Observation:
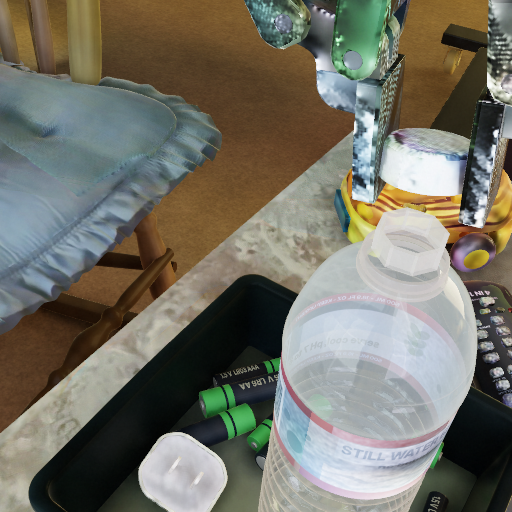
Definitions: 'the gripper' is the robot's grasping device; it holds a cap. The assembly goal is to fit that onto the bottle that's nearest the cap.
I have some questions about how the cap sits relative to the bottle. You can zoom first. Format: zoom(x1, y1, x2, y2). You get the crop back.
zoom(290, 100, 510, 320)
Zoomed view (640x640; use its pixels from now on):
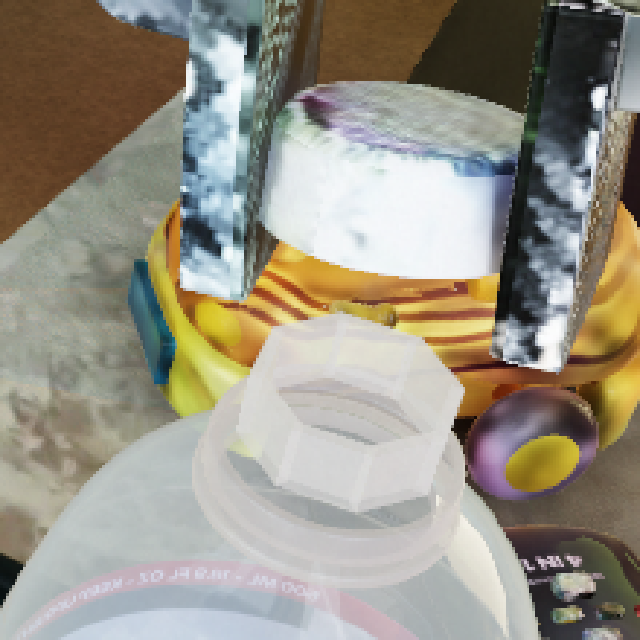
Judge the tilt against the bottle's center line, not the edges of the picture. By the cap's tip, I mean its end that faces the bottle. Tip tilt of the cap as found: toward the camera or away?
As found, the tip is tilted 15° toward the camera.
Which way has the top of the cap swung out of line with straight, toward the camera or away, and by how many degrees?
Away from the camera, 15°
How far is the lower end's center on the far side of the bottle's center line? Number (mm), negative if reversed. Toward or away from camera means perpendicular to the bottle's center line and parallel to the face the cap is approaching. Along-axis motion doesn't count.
6.9
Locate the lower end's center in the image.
(393,226)
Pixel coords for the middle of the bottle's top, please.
(357,381)
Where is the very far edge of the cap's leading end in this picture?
(410,183)
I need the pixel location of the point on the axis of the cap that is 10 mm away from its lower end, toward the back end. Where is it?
(411,128)
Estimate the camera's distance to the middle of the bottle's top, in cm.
21.0 cm
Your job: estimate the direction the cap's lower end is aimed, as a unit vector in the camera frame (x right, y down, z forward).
[-0.06, 0.88, 0.46]
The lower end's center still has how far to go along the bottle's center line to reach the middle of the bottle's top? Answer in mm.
14.3 mm
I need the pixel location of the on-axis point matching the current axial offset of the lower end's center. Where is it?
(391,269)
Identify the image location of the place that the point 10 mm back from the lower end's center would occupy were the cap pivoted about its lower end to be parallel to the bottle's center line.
(419,141)
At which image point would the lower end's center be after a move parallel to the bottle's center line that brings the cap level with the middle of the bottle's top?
(360,338)
